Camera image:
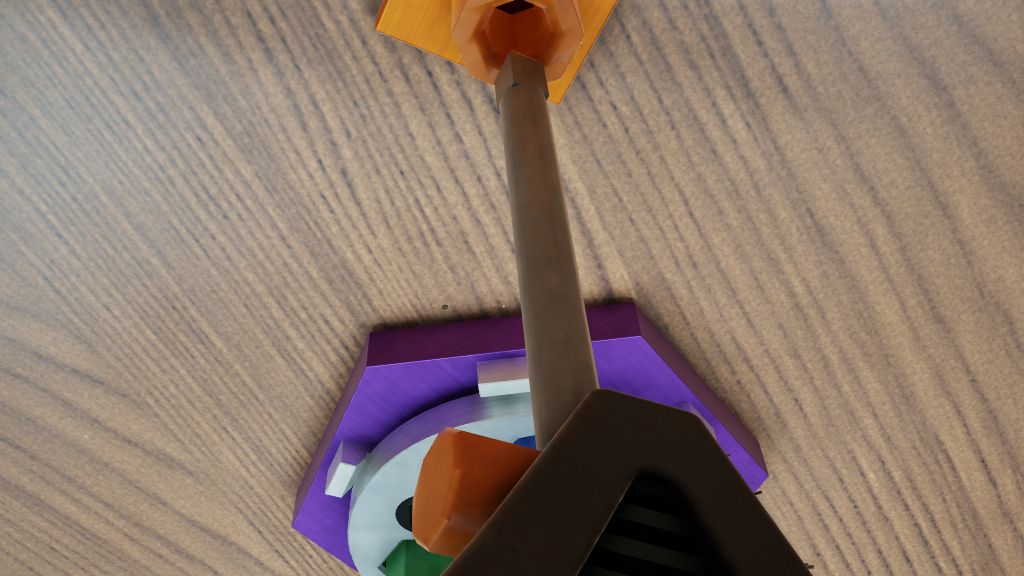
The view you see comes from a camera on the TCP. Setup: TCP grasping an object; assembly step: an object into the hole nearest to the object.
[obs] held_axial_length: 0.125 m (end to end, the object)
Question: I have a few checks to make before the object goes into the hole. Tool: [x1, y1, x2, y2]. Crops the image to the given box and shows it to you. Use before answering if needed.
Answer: [420, 0, 630, 210]
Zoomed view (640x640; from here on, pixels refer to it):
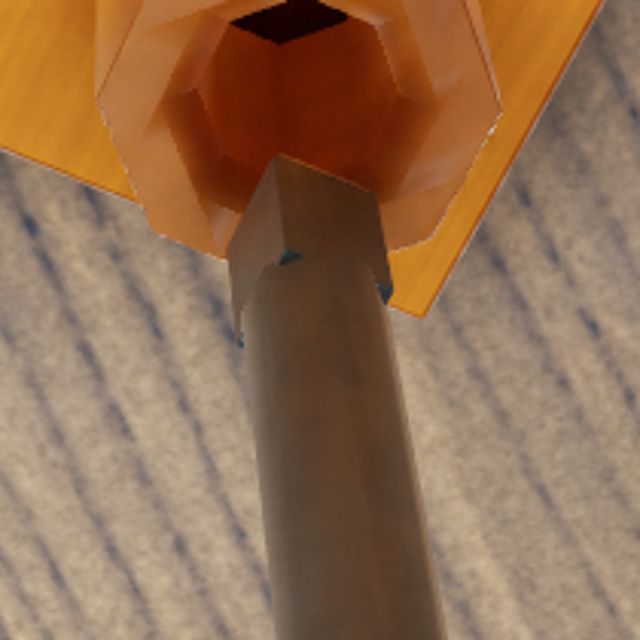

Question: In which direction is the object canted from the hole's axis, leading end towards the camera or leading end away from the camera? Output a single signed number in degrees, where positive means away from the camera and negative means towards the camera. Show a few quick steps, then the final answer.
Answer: Leading end at (298, 203)
50 mm back along its center line: (358, 617)
If it were straight, that would be at (339, 615)
The difference has a component of 4.0 px away from the camera
At about 14.51 px/mm, that's 4.0 / 14.51 = 0.3 mm
Its rear end leans asin(0.3 / 50) = 0° that way
So: 0

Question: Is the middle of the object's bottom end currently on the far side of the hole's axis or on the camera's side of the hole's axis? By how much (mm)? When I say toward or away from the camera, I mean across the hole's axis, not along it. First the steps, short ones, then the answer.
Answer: Leading end at (298, 203), hole at (299, 107)
Gap along the axis ≈ 3.2 mm
Pushed straight in, it lands at (296, 182)
Its miss has a component of 74.7 px away from the camera
Scale that way ≈ 13.27 px/mm
Offset = 74.7 / 13.27 = 5.6 mm
So: 5.6 mm to the far side

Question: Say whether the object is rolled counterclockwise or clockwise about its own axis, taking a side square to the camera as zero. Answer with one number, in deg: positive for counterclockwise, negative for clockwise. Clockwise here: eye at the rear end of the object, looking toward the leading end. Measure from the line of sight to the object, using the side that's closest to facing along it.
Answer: -32

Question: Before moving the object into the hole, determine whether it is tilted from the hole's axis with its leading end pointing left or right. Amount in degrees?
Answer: 1° left

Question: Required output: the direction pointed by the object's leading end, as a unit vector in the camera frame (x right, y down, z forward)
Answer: [-0.06, -0.64, 0.77]
